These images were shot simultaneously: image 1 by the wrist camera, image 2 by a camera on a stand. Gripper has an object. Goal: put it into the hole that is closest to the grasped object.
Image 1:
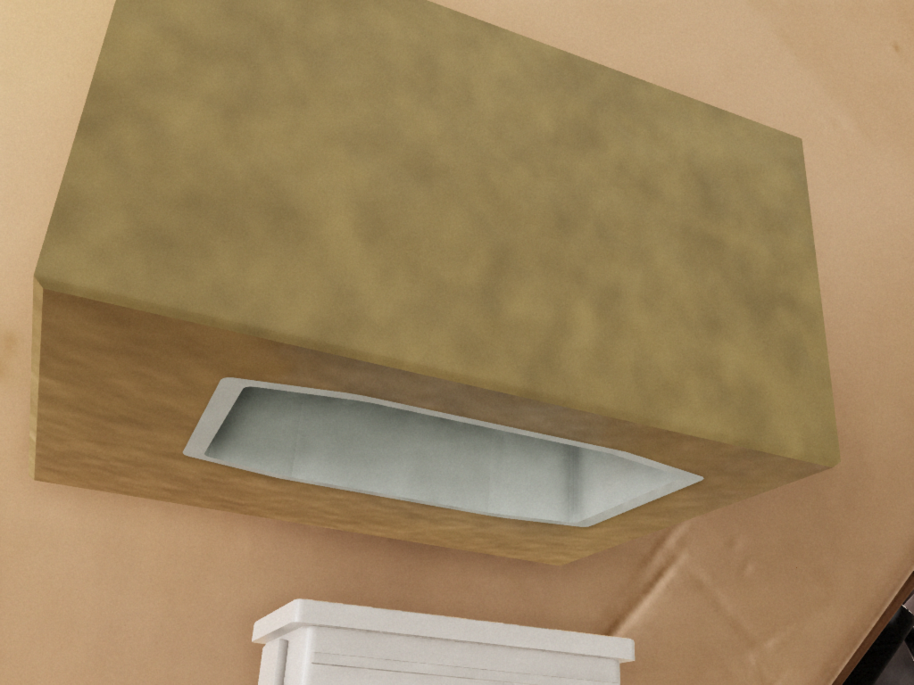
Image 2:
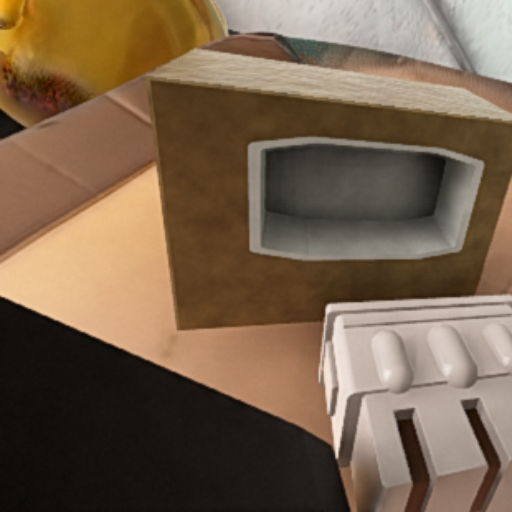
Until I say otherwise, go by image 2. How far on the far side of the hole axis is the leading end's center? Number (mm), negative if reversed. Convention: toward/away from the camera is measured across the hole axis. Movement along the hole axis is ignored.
+29.3
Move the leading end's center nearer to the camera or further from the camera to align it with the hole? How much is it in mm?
29.3 mm nearer
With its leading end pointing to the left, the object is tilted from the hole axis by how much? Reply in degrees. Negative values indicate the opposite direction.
+1
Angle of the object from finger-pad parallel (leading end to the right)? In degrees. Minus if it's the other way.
+1
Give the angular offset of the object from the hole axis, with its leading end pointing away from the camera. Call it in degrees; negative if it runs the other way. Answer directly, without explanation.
0
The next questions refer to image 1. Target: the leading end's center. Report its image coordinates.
[442, 630]
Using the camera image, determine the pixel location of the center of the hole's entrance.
[438, 466]
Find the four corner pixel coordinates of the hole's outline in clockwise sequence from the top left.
[249, 377], [696, 471], [567, 526], [199, 460]
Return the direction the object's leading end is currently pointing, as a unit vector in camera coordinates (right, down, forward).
[0.05, -0.90, 0.43]
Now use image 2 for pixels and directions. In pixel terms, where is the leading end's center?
[418, 334]
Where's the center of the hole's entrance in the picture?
[371, 205]
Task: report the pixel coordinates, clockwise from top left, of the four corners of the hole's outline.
[260, 138], [478, 156], [452, 254], [260, 256]
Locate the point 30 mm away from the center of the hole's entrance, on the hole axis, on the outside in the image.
[406, 297]
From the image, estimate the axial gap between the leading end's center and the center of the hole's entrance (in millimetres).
11.6
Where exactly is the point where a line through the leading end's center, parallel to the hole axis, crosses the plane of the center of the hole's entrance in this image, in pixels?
[405, 300]
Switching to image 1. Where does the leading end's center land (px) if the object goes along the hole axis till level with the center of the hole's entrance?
[449, 537]
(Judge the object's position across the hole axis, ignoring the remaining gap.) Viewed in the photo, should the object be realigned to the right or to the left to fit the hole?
Left
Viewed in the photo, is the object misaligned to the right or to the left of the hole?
Right
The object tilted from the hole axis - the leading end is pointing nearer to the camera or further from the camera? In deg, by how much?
0°
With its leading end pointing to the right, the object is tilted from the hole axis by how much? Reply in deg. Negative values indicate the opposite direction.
-1
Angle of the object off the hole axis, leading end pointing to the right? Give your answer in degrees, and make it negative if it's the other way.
-1
